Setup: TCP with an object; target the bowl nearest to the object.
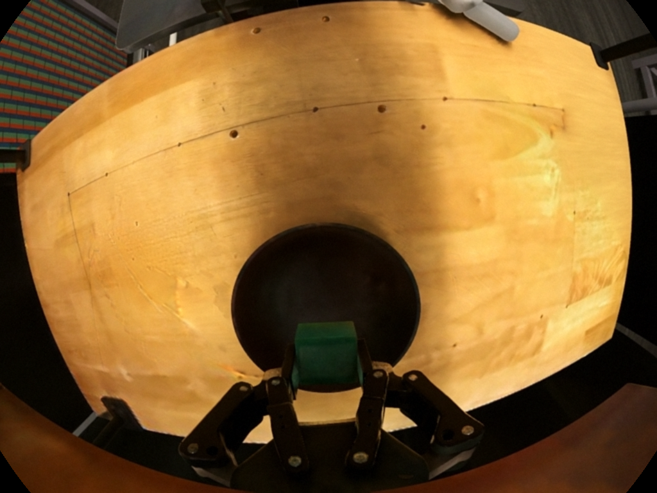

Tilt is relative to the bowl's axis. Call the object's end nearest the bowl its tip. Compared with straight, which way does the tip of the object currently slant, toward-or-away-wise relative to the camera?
Away from the camera
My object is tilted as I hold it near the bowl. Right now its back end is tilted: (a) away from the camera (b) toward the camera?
b
